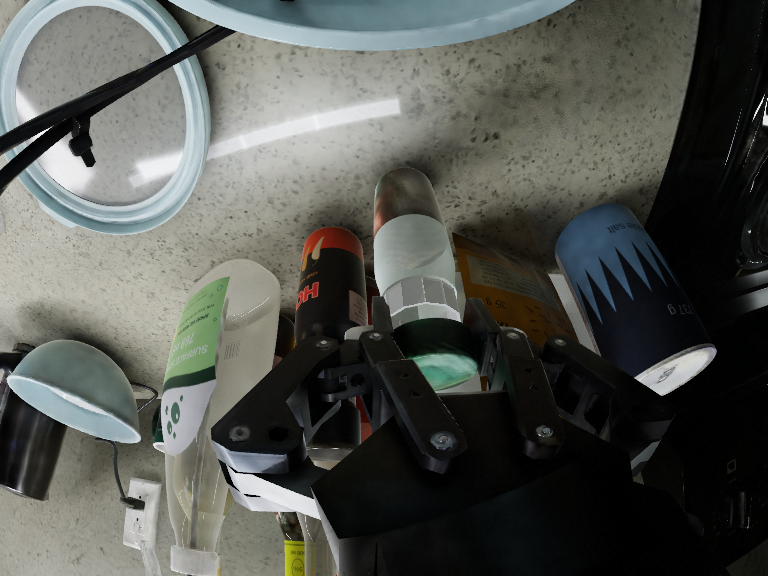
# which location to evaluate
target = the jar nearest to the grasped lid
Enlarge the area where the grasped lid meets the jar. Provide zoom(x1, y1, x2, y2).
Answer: zoom(340, 240, 520, 420)
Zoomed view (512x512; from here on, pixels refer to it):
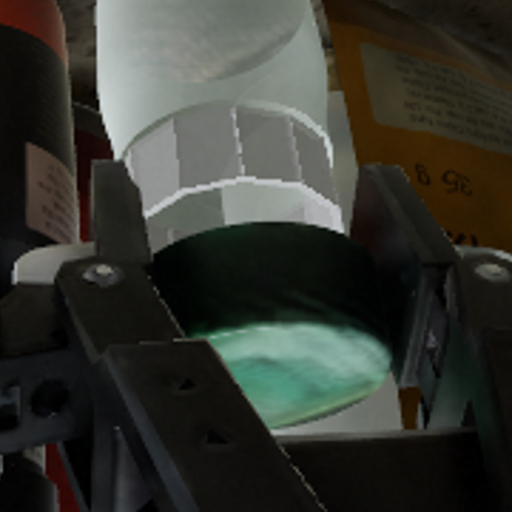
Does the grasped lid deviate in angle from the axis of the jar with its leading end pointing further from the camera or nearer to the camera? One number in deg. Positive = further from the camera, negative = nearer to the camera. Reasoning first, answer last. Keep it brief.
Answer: Leading end at (252, 289)
10 mm back along its center line: (259, 344)
If it were straight, that would be at (260, 343)
The difference has a component of 0.5 px further from the camera
At about 2.9 px/mm, that's 0.5 / 2.9 = 0.2 mm
Its back end leans asin(0.2 / 10) = 1° that way, so its leading end points nearer to the camera
Answer: -1
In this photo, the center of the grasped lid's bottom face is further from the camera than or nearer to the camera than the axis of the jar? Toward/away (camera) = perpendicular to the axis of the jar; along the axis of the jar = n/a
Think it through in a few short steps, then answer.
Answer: Leading end at (252, 289), jar at (234, 245)
Gap along the axis ≈ 4.9 mm
Pushed straight on, it lands at (249, 264)
Its miss has a component of 21.3 px further from the camera
Scale that way ≈ 3.29 px/mm
Offset = 21.3 / 3.29 = 6.5 mm
Answer: further
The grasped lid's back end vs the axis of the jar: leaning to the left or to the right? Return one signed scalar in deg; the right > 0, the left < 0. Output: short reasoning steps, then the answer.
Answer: Leading end at (252, 289)
10 mm back along its center line: (259, 344)
If it were straight, that would be at (260, 343)
The difference has a component of 1.5 px to the left
At about 6.35 px/mm, that's 1.5 / 6.35 = 0.2 mm
Its back end leans asin(0.2 / 10) = 1° that way, so its leading end points to the right
Answer: -1
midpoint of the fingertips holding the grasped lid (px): (241, 208)
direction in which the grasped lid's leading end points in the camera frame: [-0.03, -0.78, 0.62]
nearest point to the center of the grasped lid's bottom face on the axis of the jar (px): (237, 270)
